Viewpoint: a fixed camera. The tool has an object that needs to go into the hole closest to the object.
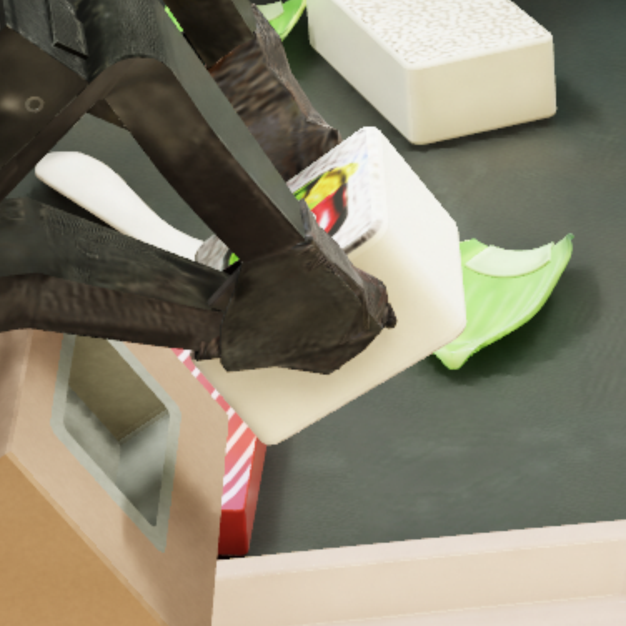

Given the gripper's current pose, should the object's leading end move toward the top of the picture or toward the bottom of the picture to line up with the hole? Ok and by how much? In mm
1 mm up
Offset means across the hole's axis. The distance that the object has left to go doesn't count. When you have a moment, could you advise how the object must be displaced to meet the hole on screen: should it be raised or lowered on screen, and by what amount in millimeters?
Raised, 1 mm
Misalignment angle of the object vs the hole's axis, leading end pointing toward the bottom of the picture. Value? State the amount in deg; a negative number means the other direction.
-1
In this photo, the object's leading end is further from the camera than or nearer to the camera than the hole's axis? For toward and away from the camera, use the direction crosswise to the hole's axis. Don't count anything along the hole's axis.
nearer
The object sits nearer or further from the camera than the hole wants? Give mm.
Nearer, 4 mm.
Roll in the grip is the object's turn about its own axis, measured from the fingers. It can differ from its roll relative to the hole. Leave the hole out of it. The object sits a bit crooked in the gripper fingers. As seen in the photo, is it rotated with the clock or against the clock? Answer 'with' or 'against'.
with
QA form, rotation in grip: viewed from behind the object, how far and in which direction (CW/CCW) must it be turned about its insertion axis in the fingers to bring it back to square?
11° CCW
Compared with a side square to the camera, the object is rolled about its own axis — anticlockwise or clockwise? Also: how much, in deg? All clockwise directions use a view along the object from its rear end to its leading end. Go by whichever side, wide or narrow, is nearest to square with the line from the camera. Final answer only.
24° anticlockwise
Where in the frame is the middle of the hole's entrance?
[117, 417]
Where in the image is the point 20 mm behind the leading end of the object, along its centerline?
[328, 284]
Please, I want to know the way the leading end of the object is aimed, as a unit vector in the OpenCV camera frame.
[-0.79, 0.52, 0.31]
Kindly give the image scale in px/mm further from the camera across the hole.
2.2
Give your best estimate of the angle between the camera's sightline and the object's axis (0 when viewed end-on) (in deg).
72
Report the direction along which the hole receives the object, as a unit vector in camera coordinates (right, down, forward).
[-0.78, 0.54, 0.32]
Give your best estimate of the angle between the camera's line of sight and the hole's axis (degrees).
70
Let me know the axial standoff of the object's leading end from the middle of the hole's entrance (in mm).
23
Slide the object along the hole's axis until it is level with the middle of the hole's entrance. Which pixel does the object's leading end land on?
[113, 426]
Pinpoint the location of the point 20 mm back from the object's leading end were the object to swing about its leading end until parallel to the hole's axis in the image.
[327, 282]
